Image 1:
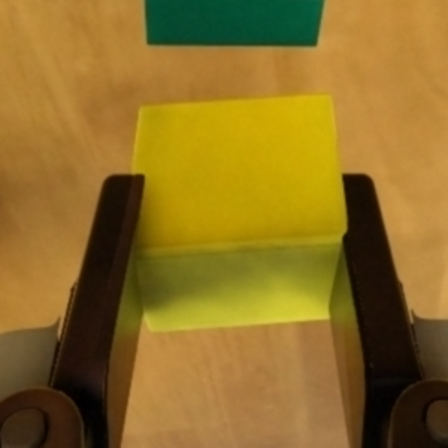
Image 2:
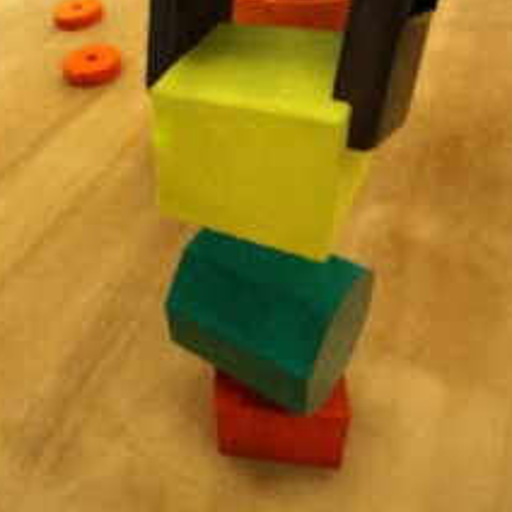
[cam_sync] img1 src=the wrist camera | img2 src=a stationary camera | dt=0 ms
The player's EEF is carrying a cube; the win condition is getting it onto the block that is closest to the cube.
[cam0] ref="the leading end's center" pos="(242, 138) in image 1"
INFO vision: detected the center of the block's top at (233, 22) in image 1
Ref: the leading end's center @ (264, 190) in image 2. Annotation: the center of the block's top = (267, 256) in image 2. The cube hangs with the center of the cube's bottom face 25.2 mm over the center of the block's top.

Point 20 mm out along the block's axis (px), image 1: (233, 102)
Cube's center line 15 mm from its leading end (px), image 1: (242, 215)
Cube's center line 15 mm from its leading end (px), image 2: (262, 132)
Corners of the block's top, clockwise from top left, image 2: (218, 207), (364, 265), (330, 317), (181, 247)
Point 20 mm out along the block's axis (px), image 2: (267, 193)
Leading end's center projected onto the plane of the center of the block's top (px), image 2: (265, 270)
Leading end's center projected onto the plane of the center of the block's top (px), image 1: (240, 36)
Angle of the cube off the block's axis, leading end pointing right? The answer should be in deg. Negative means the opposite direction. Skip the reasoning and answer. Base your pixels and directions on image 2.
0
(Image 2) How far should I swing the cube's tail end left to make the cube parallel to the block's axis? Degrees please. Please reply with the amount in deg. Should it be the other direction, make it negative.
0
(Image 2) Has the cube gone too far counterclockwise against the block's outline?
Yes
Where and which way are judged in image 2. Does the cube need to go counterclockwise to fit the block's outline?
No
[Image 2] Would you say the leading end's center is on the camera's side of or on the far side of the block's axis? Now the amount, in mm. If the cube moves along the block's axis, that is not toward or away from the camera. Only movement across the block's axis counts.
4.6 mm to the camera's side
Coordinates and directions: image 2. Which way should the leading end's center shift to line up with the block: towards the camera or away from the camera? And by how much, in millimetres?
4.6 mm away
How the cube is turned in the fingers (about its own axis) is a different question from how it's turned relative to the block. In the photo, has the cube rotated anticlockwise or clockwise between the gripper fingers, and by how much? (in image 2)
It has rotated 6° anticlockwise between the fingers.
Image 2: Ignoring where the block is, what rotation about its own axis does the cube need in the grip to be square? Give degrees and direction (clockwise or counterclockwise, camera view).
6° clockwise
